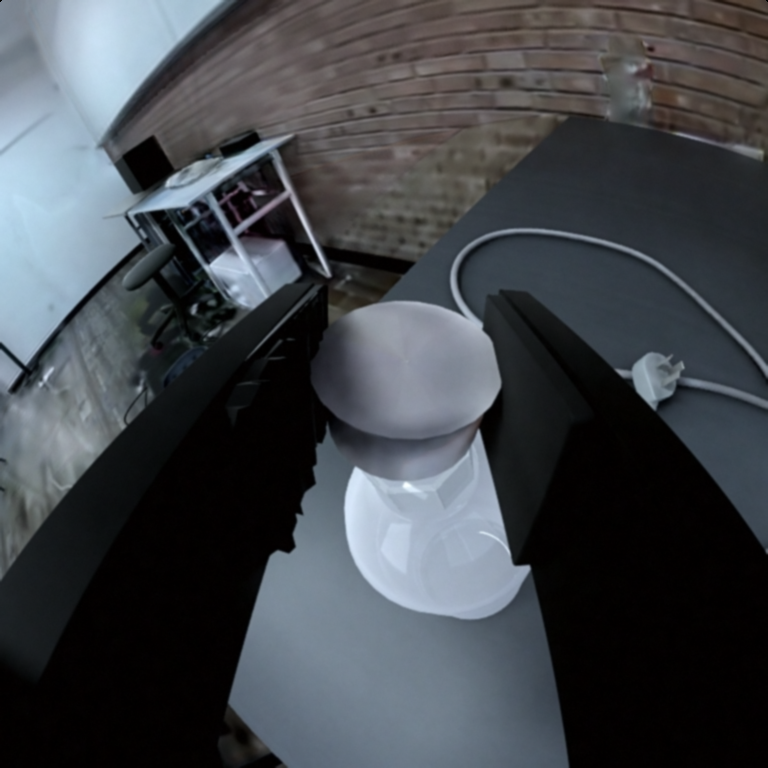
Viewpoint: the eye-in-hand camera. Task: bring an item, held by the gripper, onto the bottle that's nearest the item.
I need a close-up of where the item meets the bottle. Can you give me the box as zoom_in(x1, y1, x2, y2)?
zoom_in(280, 350, 510, 580)
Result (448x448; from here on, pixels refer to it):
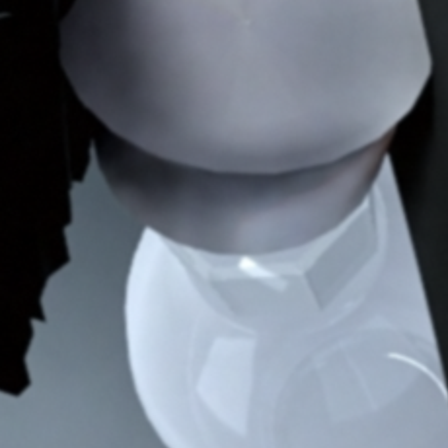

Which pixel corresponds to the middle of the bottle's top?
[256, 174]

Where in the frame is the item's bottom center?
[239, 125]

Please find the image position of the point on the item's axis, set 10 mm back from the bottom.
[243, 62]

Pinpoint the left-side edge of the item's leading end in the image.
[97, 163]

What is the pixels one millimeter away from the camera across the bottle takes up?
7.6

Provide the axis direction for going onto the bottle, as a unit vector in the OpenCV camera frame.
[0.28, 0.59, 0.76]

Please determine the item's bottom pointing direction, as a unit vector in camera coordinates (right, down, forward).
[0.00, 0.67, 0.74]

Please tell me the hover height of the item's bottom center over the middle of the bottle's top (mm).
5.7 mm

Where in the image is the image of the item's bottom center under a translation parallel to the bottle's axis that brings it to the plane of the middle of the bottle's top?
[251, 151]

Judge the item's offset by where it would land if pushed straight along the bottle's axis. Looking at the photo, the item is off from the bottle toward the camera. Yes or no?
No

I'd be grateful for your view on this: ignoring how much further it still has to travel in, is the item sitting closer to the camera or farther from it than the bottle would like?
farther

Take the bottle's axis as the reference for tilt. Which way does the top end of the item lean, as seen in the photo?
Right

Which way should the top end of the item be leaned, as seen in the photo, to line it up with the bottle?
Left
